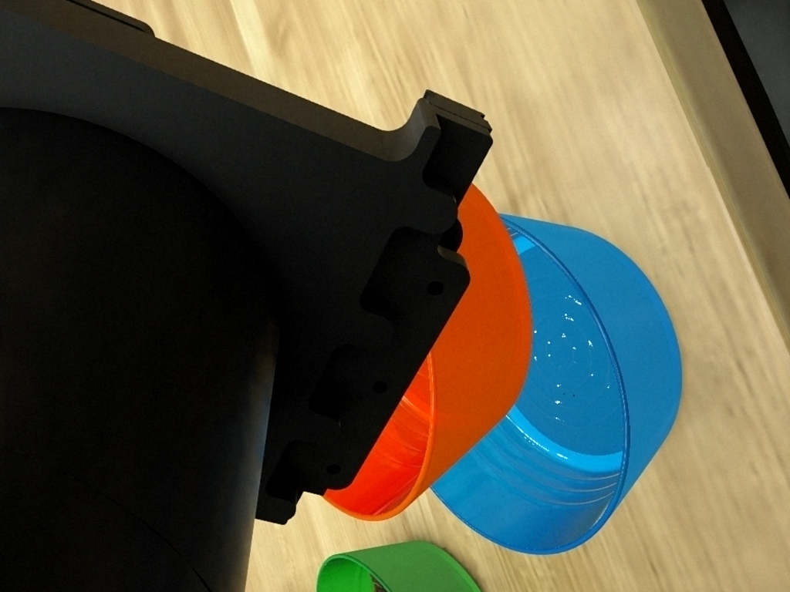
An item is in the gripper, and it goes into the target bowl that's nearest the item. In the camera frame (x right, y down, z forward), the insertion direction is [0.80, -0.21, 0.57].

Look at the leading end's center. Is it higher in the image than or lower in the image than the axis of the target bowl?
Higher
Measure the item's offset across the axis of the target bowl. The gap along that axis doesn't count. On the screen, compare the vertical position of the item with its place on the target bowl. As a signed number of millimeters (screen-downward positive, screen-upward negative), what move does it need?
+32.4 mm
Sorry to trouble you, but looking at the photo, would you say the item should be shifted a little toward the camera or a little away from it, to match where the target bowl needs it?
toward
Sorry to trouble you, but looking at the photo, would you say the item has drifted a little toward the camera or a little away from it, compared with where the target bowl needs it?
away
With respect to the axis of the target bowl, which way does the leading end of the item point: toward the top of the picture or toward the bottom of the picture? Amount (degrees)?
Up, 1 degree
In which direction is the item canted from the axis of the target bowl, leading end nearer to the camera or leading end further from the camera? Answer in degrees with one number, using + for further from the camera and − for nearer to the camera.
-1
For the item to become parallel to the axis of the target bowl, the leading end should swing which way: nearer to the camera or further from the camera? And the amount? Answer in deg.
Further, 1 degree
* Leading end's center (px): (431, 298)
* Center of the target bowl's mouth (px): (475, 383)
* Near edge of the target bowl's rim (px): (608, 353)
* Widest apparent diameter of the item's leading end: 280 px
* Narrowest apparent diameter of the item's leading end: 169 px
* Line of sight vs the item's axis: 53 degrees
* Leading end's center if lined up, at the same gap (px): (466, 387)
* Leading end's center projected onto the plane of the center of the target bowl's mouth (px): (441, 295)
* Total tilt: 1 degree
